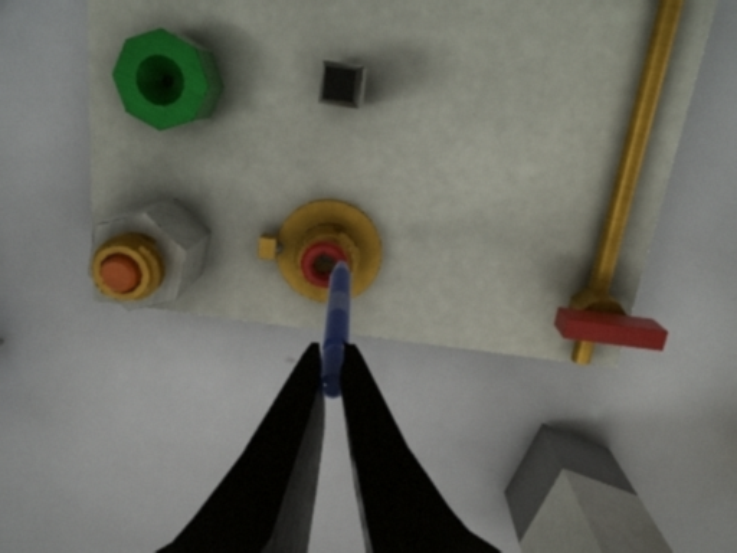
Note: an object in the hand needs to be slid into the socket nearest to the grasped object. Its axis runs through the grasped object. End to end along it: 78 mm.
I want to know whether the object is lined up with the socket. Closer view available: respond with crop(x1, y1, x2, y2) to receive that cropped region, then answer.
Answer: crop(270, 180, 420, 330)
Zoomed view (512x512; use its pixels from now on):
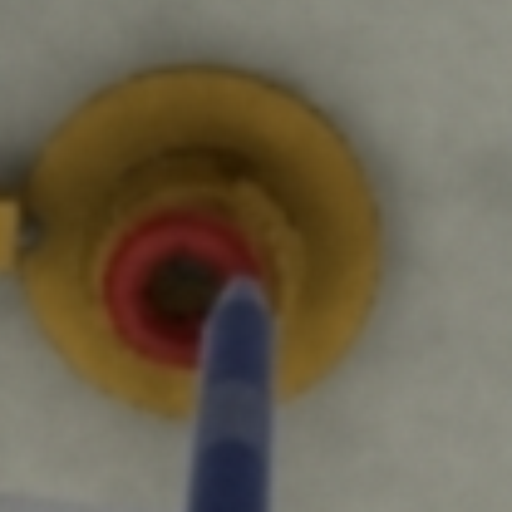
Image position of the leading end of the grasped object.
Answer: (243, 288)
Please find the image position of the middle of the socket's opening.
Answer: (181, 295)
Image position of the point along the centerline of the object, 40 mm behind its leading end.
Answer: (230, 469)
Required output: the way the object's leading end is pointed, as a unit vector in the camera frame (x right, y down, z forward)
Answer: [-0.01, -0.44, 0.90]
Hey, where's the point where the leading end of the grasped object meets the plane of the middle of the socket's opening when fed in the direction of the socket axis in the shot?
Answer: (244, 285)
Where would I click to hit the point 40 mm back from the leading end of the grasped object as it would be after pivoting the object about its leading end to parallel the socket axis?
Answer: (209, 409)
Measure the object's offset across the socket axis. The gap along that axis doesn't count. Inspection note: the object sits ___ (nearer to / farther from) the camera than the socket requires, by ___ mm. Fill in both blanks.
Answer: Nearer to, 3 mm
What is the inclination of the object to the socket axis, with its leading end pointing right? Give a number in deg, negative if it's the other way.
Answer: -5
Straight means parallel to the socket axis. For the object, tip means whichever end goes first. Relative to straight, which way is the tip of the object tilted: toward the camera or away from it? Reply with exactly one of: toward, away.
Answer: toward
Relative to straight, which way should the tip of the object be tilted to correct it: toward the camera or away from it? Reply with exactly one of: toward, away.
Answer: away
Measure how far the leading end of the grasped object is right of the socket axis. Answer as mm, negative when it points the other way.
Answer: +6
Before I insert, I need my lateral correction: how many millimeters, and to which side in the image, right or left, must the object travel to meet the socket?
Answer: 6 mm, left
